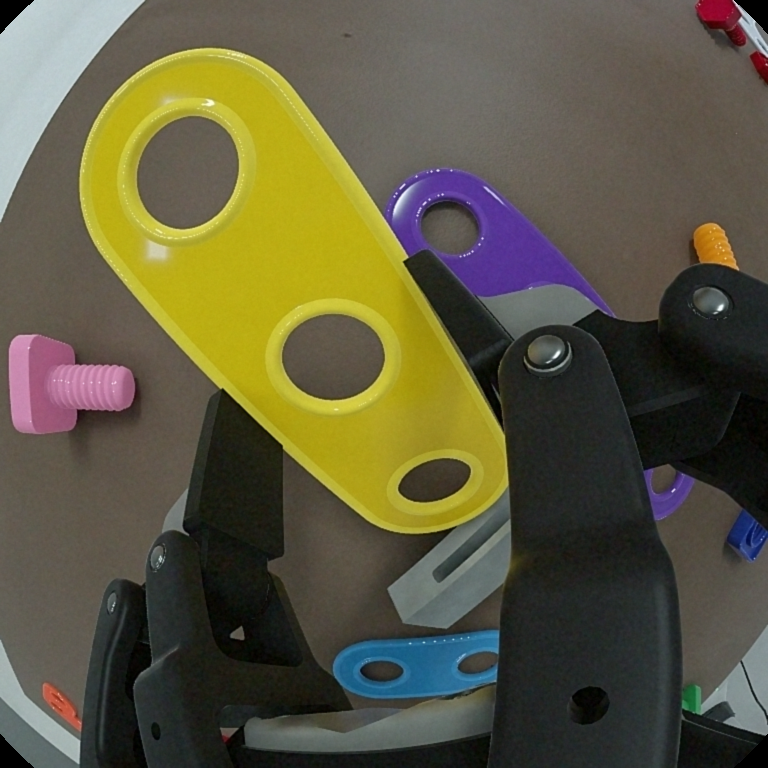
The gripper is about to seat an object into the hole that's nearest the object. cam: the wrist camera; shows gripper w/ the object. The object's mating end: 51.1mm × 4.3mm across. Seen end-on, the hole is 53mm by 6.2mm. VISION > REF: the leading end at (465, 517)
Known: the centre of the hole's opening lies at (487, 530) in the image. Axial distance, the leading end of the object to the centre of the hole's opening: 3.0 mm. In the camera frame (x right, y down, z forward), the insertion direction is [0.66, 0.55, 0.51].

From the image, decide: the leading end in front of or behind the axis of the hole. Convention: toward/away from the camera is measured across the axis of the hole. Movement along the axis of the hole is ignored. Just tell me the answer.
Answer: behind
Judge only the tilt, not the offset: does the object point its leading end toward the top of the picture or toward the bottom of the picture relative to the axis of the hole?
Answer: down
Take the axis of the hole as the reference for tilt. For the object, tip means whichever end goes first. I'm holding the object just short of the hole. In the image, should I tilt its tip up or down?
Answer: Up
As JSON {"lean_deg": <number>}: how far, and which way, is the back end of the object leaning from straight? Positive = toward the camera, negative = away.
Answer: {"lean_deg": 4}
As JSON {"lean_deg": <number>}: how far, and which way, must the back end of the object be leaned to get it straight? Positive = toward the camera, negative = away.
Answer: {"lean_deg": -4}
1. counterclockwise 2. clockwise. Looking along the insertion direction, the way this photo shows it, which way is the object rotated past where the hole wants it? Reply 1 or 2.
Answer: 2
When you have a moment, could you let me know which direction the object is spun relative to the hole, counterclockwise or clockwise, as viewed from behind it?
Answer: Clockwise
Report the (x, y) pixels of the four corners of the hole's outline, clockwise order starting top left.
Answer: (430, 572), (534, 471), (545, 481), (437, 584)
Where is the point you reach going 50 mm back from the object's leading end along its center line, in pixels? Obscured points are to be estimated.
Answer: (396, 436)
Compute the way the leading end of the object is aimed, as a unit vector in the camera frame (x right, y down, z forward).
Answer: [0.52, 0.68, 0.51]
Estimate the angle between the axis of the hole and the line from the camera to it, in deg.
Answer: 32 deg
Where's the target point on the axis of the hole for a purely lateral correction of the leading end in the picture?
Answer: (483, 528)
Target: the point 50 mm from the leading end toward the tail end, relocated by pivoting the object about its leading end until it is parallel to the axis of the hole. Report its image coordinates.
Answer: (370, 460)
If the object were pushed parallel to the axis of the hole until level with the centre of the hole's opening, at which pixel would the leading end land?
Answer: (470, 520)
